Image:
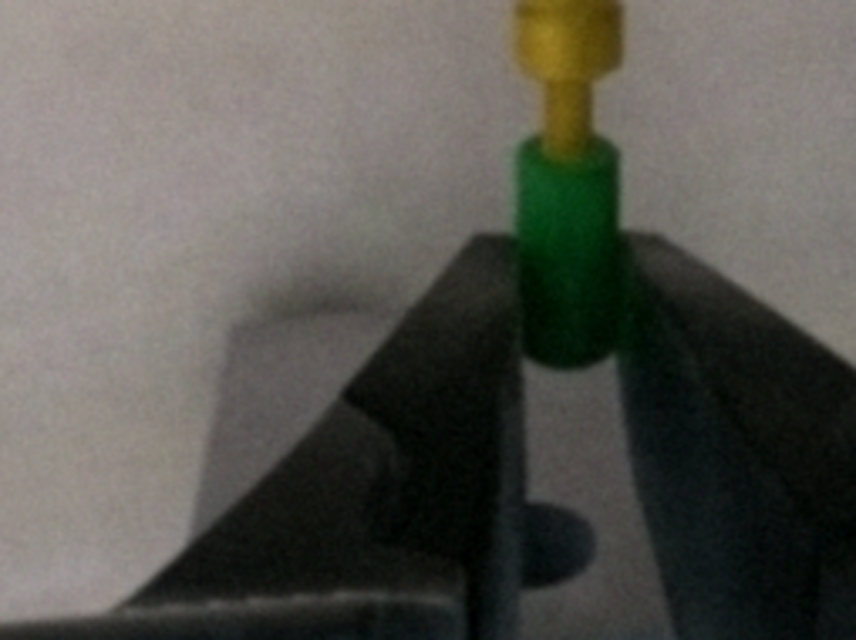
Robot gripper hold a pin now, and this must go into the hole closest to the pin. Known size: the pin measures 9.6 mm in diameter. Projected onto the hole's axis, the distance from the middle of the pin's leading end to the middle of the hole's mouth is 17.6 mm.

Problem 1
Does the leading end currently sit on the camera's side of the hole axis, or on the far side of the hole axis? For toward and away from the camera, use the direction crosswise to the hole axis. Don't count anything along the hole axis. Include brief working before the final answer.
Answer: Leading end at (565, 343), hole at (523, 542)
Gap along the axis ≈ 17.6 mm
Pushed straight in, it lands at (568, 521)
Its miss has a component of 20.2 px away from the camera
Scale that way ≈ 6.18 px/mm
Offset = 20.2 / 6.18 = 3.3 mm
=> far side
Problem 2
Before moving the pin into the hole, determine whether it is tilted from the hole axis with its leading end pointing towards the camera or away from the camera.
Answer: away
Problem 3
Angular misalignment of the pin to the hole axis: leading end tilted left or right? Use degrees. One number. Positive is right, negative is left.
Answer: -1
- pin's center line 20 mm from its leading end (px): (567, 149)
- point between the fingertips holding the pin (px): (565, 295)
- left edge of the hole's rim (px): (448, 544)
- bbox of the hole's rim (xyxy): [448, 501, 599, 590]
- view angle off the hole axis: 58°
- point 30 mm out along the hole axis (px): (518, 225)
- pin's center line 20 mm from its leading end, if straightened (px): (563, 133)
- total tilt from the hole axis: 12°
